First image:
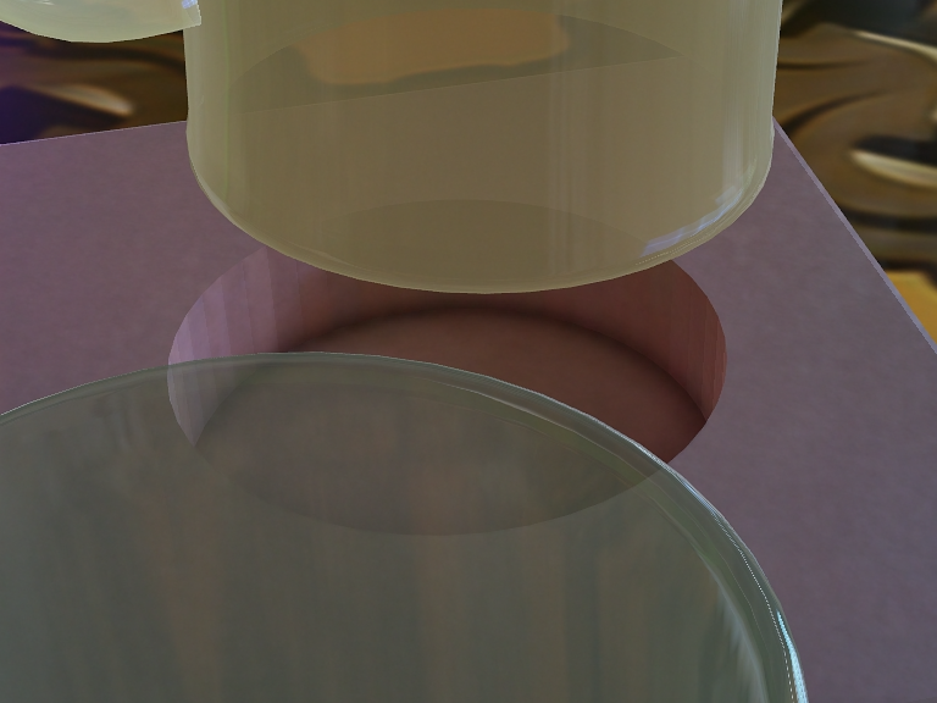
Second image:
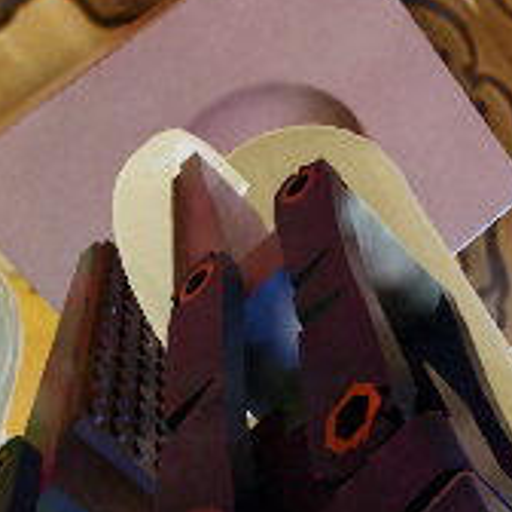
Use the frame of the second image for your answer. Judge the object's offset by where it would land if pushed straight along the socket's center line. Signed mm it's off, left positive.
-4 mm
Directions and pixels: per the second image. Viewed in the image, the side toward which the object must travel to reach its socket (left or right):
Left
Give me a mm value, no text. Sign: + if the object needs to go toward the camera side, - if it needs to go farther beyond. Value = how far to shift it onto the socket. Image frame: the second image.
5
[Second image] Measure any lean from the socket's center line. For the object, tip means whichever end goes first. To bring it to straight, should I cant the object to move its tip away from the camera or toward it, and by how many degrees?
Tip away from the camera, 2°
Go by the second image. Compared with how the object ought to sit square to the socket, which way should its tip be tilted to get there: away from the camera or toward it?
Away from the camera
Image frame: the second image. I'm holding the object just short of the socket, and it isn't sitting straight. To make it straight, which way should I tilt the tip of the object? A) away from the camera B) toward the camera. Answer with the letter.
A
